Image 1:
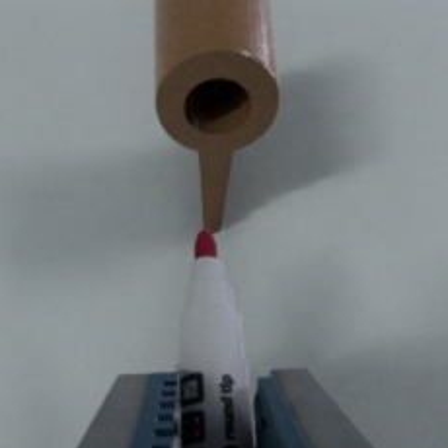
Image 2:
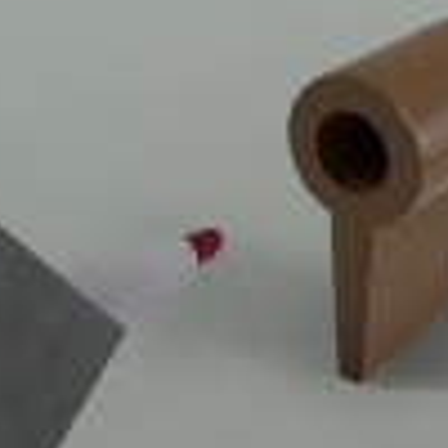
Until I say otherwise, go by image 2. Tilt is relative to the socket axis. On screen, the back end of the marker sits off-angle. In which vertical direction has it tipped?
Up

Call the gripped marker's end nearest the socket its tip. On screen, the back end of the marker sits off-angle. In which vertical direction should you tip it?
Down

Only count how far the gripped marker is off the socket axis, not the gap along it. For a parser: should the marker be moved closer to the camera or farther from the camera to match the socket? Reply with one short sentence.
It should be moved closer to the camera.

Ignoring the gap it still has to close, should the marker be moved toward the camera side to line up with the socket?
Yes

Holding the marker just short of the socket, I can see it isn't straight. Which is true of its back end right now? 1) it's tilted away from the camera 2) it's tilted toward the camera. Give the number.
2
